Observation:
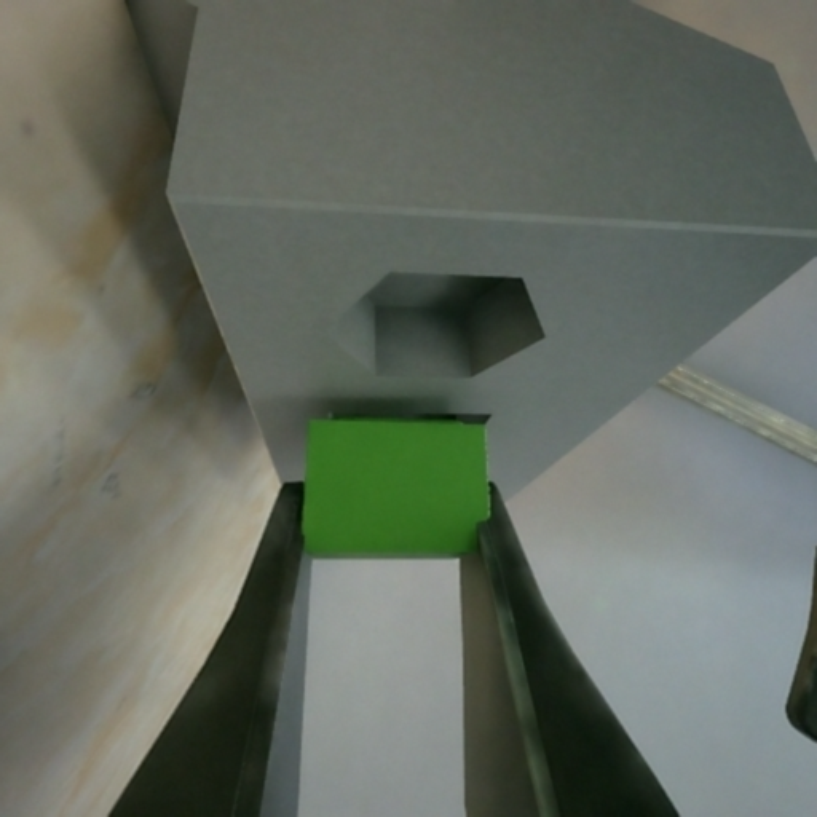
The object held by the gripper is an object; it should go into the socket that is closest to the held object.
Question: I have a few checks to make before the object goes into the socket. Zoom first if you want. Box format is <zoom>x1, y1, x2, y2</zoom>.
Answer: <zoom>150, 200, 580, 630</zoom>
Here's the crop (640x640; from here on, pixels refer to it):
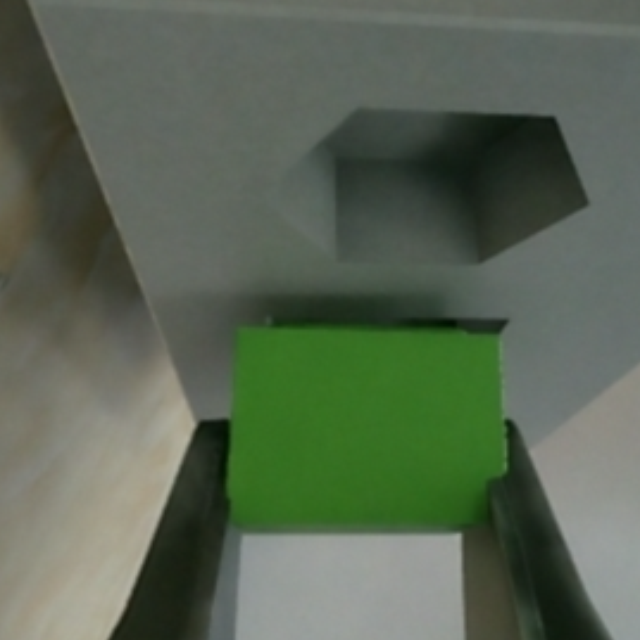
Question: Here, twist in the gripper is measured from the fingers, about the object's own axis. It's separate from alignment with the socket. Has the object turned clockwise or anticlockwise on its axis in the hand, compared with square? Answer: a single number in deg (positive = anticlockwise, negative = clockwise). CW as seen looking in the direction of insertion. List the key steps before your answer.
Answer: Across its leading end, its midline runs from (262, 349) to (452, 354)
Square in the fingers, that would run from (262, 349) to (453, 353)
So it's rolled about 1° clockwise
Final answer: -1
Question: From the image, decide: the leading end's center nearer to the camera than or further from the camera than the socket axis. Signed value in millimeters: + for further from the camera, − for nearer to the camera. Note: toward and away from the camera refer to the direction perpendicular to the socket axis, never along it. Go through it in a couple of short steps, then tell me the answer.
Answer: Leading end at (359, 351), socket at (377, 358)
Gap along the axis ≈ 3.4 mm
Pushed straight in, it lands at (358, 328)
Its miss has a component of 30.2 px nearer to the camera
Scale that way ≈ 2.34 px/mm
Offset = 30.2 / 2.34 = 12.9 mm
Final answer: -12.9
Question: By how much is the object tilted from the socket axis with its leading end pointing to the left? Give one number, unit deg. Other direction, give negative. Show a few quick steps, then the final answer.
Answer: Leading end at (359, 351)
20 mm back along its center line: (358, 500)
If it were straight, that would be at (362, 498)
The difference has a component of 5.0 px to the left
At about 7.75 px/mm, that's 5.0 / 7.75 = 0.6 mm
Its tail end leans asin(0.6 / 20) = 2° that way, so its leading end points to the right
Final answer: -2
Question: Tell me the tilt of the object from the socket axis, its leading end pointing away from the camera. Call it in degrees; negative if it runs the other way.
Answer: -5
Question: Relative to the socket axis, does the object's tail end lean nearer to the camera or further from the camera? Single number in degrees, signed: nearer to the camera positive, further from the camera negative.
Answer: -5
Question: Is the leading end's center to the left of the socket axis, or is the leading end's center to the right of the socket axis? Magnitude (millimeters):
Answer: left, 2.6 mm
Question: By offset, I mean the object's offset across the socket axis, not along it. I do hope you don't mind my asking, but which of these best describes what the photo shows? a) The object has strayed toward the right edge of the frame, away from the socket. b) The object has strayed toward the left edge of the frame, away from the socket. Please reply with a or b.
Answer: b
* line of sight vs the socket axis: 71°
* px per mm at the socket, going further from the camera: 2.1
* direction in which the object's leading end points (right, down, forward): [0.00, -0.95, 0.30]
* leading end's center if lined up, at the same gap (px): (377, 379)
